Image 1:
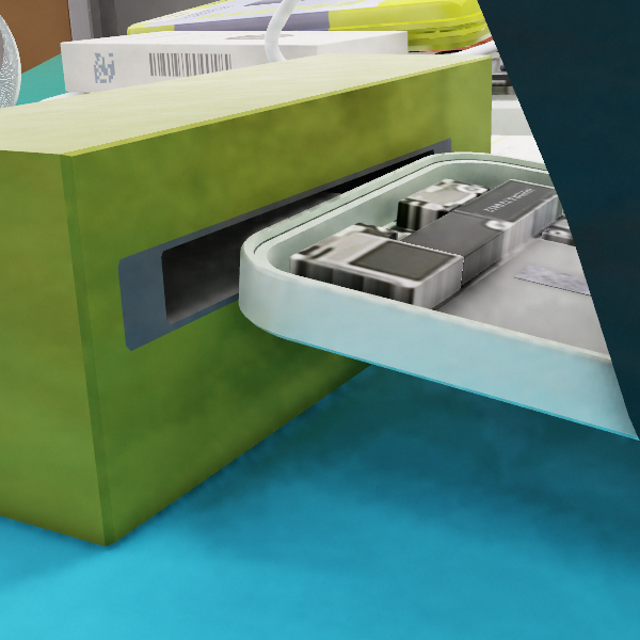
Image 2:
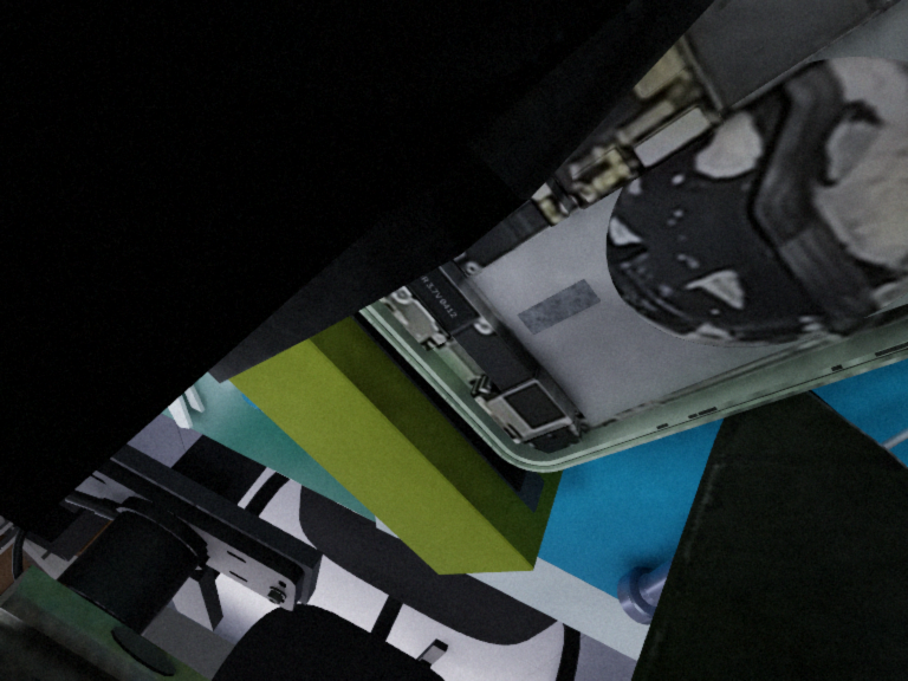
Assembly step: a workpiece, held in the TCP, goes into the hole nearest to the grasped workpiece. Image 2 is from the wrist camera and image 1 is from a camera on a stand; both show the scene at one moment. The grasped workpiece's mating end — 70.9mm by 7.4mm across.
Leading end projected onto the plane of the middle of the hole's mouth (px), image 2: [427, 378]
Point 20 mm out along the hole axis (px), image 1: [459, 233]
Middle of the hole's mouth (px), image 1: [326, 220]
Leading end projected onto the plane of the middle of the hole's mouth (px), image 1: [334, 212]
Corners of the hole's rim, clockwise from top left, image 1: [160, 252], [434, 148], [434, 200], [167, 326]
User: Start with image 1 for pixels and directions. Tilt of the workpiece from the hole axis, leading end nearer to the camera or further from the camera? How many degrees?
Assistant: 2° nearer
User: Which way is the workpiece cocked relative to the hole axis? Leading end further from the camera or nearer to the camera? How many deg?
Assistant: 2° nearer
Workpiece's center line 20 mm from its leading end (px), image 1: [481, 244]
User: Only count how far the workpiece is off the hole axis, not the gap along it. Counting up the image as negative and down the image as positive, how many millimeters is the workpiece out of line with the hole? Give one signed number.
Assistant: -1.2 mm
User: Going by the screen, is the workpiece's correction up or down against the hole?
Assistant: The correction is down on the screen.
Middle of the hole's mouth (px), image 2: [435, 383]
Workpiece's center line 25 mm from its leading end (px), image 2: [518, 331]
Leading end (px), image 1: [348, 213]
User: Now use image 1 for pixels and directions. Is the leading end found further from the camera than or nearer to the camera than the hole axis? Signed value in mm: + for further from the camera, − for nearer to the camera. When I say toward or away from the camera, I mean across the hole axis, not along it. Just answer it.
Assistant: 2.0
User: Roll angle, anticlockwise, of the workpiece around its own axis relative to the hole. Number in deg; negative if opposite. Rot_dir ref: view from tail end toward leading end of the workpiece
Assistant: 1
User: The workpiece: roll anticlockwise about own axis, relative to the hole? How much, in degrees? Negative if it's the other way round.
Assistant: 1
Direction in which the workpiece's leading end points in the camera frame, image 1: [-0.88, -0.24, 0.42]
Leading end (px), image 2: [434, 375]
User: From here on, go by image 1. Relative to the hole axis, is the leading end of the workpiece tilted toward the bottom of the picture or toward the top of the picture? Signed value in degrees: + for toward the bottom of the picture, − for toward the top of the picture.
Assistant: -7
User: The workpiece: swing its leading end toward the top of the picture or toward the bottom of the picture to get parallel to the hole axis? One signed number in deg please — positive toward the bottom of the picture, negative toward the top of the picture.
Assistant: 7
